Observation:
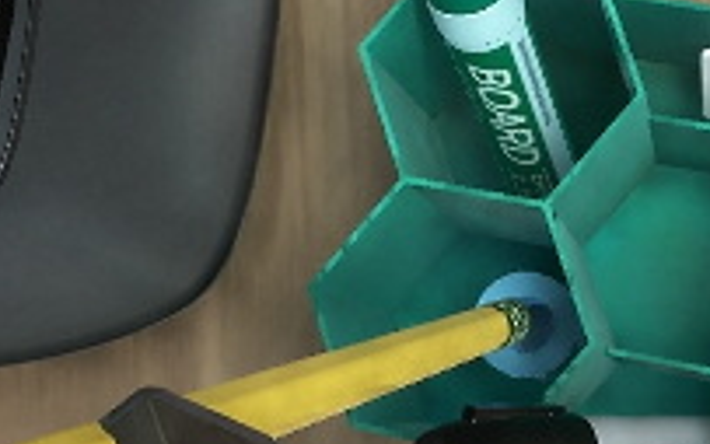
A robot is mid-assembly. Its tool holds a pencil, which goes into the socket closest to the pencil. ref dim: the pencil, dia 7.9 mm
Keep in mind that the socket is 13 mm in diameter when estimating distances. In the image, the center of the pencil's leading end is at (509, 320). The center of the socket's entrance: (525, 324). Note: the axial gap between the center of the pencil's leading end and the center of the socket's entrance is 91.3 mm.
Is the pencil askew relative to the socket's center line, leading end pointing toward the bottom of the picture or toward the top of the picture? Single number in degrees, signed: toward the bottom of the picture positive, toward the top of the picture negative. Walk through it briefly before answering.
Leading end at (509, 320)
50 mm back along its center line: (425, 350)
If it were straight, that would be at (465, 298)
The difference has a component of 50.9 px toward the bottom of the picture
At about 6.99 px/mm, that's 50.9 / 6.99 = 7.3 mm
Its back end leans asin(7.3 / 50) = 8° that way, so its leading end points toward the top of the picture
Final answer: -8
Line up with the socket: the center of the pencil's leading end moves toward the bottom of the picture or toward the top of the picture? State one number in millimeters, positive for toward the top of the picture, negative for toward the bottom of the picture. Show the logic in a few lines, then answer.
Leading end at (509, 320), socket at (525, 324)
Gap along the axis ≈ 91.3 mm
Pushed straight in, it lands at (560, 346)
Its miss has a component of 22.2 px toward the bottom of the picture
Scale that way ≈ 4.38 px/mm
Offset = 22.2 / 4.38 = 5.1 mm
Final answer: 5.1
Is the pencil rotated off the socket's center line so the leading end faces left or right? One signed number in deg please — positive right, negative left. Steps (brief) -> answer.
Leading end at (509, 320)
50 mm back along its center line: (425, 350)
If it were straight, that would be at (465, 298)
The difference has a component of 41.9 px left
At about 6.9 px/mm, that's 41.9 / 6.9 = 6.1 mm
Its back end leans asin(6.1 / 50) = 7° that way, so its leading end points right
Final answer: 7
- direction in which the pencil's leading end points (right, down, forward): [0.30, -0.04, 0.95]
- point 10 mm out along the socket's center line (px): (520, 321)
